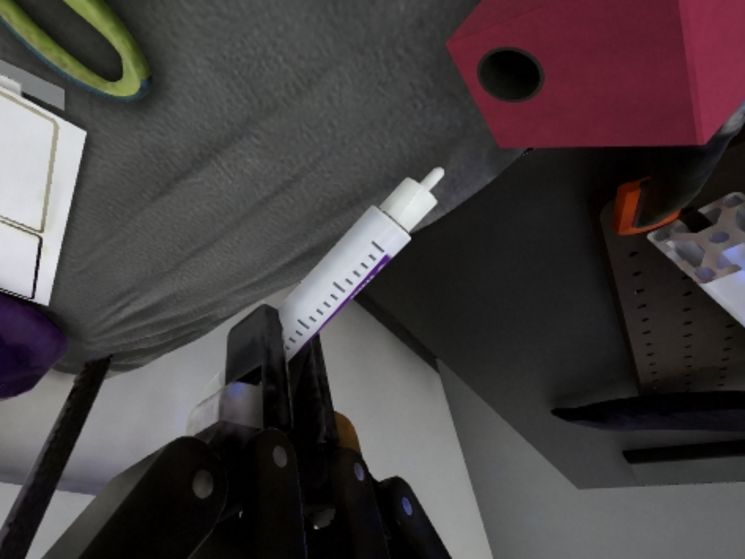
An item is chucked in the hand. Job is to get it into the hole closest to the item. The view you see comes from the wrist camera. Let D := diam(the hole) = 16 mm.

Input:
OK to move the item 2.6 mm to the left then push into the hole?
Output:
No. Swing the item's rear end 3 degrees to the right and 12 degrees nearer to the camera, pivoting on its leading end. Then make that move, and guide it straight in.
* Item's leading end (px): (442, 168)
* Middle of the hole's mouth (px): (508, 76)
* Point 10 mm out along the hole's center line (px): (484, 104)
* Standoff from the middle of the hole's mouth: 31.6 mm
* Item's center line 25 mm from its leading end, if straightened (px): (383, 236)
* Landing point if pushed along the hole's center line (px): (517, 81)
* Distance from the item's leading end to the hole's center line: 2.7 mm
